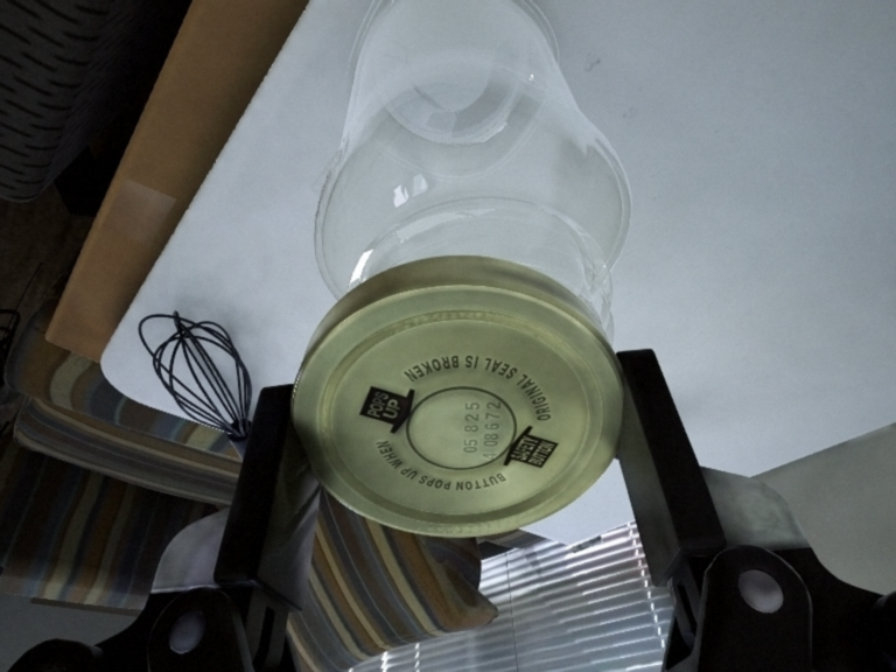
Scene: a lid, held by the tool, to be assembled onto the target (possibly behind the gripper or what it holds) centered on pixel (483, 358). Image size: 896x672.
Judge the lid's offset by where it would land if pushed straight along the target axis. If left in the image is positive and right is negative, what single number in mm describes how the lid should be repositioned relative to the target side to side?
-6.4 mm
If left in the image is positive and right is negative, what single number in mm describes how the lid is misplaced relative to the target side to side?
+6.4 mm
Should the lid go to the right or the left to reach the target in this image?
The right
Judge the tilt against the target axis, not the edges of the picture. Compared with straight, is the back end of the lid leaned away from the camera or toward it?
Toward the camera
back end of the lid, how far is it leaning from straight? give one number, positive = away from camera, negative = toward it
-16°
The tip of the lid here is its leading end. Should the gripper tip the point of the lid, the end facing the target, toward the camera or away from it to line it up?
Toward the camera
